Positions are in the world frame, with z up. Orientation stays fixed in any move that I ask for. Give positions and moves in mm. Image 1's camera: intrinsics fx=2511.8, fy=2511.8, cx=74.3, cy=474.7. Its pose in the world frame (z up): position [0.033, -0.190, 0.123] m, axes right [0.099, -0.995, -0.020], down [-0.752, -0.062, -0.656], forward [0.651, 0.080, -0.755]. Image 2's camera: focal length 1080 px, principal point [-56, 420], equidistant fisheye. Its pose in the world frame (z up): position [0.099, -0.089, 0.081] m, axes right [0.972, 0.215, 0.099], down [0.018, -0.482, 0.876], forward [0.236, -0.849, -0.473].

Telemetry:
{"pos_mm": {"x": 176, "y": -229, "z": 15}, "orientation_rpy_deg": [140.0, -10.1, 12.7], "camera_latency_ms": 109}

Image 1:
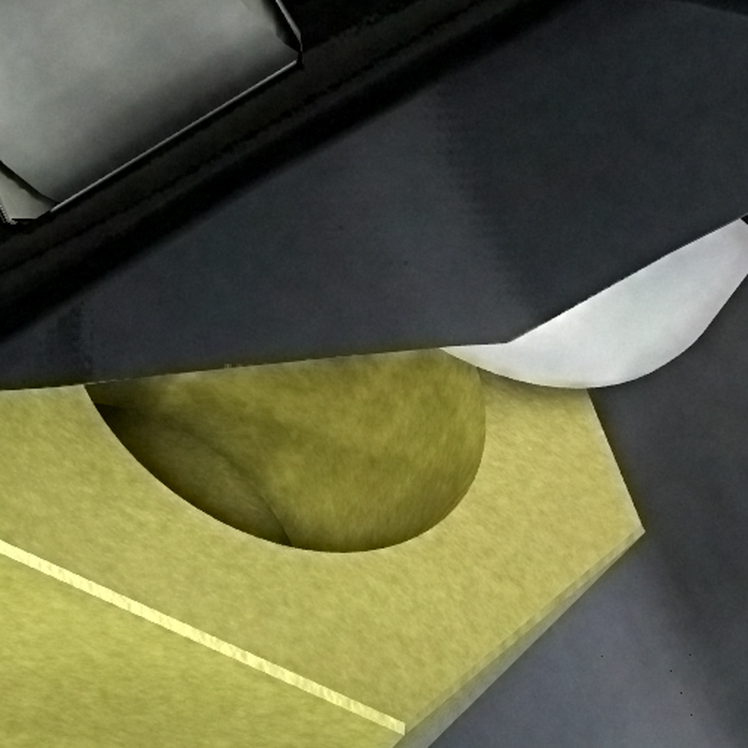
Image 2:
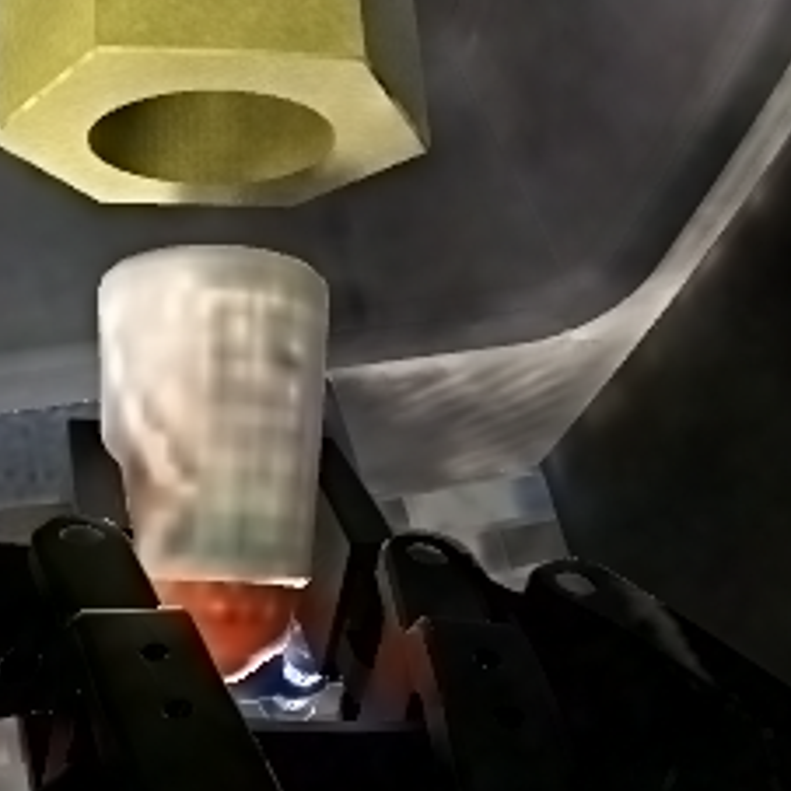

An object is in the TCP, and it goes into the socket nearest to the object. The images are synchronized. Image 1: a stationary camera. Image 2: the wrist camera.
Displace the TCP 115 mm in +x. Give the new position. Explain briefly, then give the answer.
Now at {"x": 176, "y": -229, "z": 15}
Move by {"x": 115, "y": 0, "z": 0}
x: 176 + 115 = 291
y: -229 + 0 = -229
z: 15 + 0 = 15
=> {"x": 291, "y": -229, "z": 15}
